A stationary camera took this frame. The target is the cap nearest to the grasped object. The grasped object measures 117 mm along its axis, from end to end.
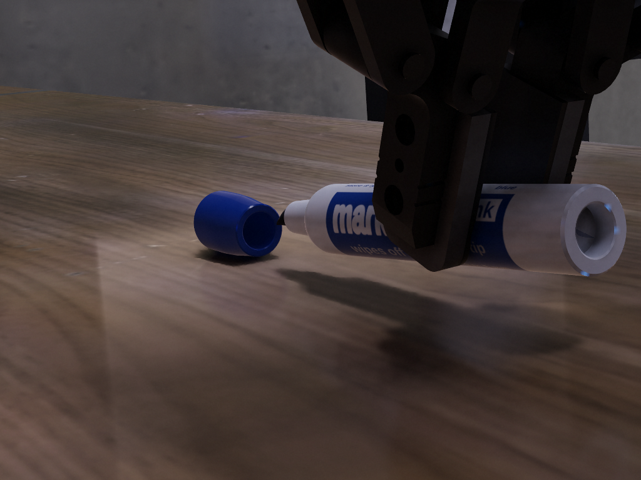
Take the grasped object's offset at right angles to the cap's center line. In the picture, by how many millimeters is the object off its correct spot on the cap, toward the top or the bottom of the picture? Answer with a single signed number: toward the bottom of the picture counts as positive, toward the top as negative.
-4 mm
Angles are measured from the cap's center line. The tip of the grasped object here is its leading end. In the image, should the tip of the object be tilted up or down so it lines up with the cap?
up
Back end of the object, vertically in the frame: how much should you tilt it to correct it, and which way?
5°, down
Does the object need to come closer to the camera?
No.
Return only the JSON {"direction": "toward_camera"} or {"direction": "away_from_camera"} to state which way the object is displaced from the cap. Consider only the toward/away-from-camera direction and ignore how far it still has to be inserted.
{"direction": "toward_camera"}
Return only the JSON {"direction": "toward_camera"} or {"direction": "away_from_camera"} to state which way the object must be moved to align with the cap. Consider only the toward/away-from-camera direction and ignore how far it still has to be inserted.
{"direction": "away_from_camera"}
